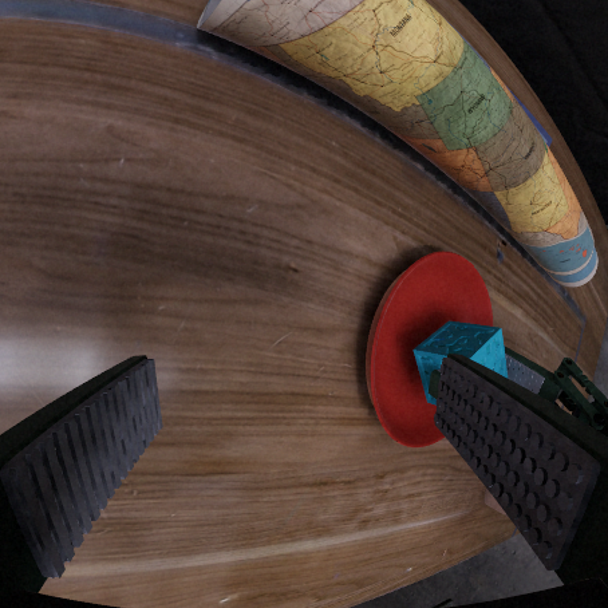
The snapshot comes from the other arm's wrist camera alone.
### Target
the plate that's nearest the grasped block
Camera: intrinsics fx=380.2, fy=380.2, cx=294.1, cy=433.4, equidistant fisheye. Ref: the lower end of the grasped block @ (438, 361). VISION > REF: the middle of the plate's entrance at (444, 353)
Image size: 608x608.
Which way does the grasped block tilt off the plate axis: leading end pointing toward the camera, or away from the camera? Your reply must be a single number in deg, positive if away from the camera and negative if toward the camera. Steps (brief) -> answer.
If it were straight, the grasped block would be seen about 55° from end-on
It's seen about 54° from end-on
Its back end leans 55 - 54 = 1° toward the camera, so its leading end points away from the camera
Answer: +1
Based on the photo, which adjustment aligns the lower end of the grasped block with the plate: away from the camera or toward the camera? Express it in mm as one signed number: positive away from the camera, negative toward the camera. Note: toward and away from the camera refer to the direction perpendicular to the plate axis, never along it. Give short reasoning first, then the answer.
Leading end at (438, 361), plate at (444, 353)
Gap along the axis ≈ 4.3 mm
Pushed straight in, it lands at (434, 360)
Its miss has a component of 7.8 px toward the camera
Scale that way ≈ 0.67 px/mm
Offset = 7.8 / 0.67 = 11.6 mm
Answer: +11.6
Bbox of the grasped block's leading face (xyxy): [412, 320, 460, 402]
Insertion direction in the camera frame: [-0.54, -0.35, 0.77]
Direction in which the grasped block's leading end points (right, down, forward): [-0.52, -0.29, 0.80]
